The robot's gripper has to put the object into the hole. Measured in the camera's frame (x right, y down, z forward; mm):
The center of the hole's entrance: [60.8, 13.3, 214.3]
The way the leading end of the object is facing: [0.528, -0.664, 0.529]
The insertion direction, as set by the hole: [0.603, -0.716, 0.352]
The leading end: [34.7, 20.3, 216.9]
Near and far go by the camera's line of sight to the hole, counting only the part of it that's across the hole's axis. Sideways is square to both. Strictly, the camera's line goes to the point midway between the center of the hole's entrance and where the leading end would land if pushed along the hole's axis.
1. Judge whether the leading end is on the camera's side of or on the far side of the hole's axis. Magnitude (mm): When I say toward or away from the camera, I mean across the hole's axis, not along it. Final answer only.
6 mm to the far side
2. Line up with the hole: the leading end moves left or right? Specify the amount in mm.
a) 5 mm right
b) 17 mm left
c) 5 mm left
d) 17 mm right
d
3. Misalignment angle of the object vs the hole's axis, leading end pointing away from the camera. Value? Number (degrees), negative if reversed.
10.8
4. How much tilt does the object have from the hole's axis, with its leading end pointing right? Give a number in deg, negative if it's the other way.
-4.0
